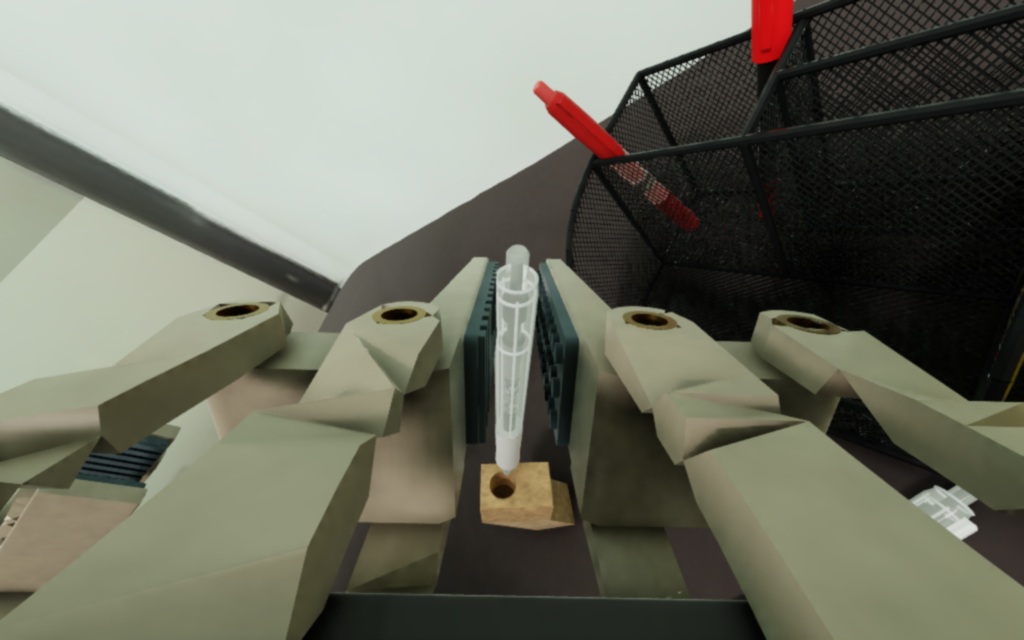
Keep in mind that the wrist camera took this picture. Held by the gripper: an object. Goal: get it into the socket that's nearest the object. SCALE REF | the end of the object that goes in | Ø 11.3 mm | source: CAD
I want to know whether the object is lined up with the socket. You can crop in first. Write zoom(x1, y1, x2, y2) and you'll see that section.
zoom(470, 430, 570, 530)
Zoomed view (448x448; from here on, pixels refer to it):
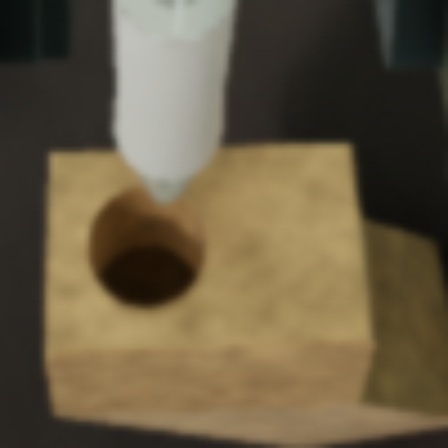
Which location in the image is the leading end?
(165,185)
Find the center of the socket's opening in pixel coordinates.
(146,245)
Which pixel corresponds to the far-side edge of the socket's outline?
(146,185)
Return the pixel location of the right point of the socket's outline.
(206,244)
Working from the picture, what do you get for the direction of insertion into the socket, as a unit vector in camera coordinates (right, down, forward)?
[-0.01, 0.71, 0.70]
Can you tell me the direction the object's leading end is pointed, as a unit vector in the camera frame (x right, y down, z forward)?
[-0.03, 0.66, 0.75]
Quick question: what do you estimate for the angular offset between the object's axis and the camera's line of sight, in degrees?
18
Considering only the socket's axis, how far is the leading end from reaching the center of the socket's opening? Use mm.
1 mm
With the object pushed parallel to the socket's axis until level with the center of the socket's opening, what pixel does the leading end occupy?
(165,188)
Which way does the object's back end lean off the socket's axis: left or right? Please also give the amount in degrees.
1° right
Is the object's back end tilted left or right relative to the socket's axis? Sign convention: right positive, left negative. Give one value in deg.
+1
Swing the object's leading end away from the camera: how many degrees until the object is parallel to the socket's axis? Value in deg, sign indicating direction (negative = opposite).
-4
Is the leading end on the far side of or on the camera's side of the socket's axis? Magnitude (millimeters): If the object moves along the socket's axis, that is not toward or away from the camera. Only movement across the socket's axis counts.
6 mm to the far side
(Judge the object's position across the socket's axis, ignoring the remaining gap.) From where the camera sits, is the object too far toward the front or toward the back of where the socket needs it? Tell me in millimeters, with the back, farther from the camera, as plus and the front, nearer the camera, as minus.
+6 mm
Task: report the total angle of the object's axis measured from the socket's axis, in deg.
4
